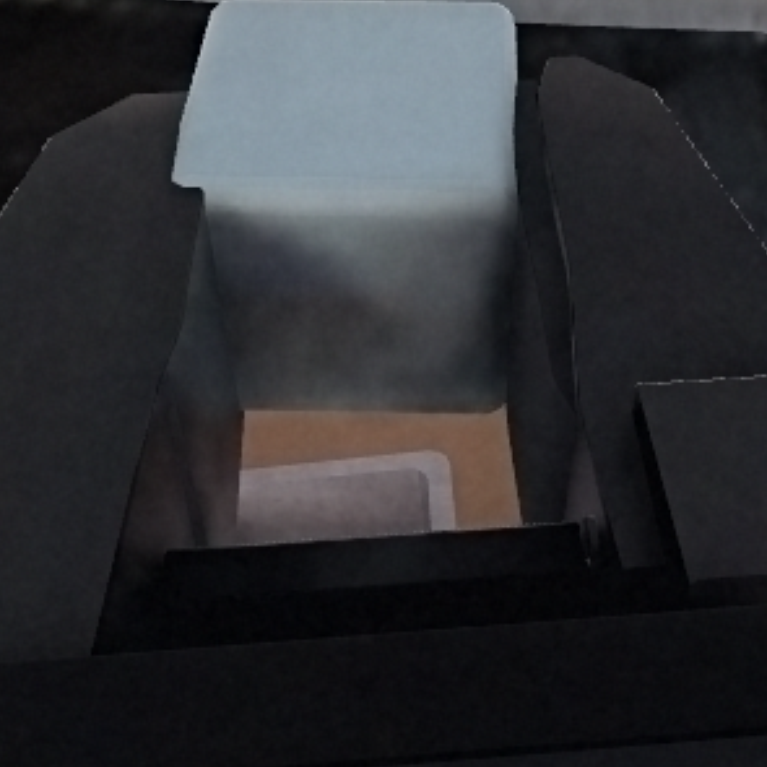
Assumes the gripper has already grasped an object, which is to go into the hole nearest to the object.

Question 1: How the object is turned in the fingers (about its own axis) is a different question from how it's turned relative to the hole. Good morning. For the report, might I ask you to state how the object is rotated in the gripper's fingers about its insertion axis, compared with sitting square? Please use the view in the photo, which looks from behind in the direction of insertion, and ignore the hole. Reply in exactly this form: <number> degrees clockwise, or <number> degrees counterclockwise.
6 degrees clockwise

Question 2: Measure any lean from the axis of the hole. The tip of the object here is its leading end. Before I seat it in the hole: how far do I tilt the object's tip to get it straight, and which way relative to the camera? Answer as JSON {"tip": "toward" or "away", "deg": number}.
{"tip": "toward", "deg": 12}

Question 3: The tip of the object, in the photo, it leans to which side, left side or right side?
left

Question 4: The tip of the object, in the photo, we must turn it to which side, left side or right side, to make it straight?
right

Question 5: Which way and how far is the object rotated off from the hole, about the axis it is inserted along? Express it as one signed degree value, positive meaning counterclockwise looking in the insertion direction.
-5°

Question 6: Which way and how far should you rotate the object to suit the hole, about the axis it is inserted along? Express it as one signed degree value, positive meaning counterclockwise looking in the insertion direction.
+5°

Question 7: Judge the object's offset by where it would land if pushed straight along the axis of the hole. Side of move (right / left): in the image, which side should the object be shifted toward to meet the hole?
Left

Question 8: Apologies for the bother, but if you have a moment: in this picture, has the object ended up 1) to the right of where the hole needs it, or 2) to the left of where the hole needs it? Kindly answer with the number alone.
1
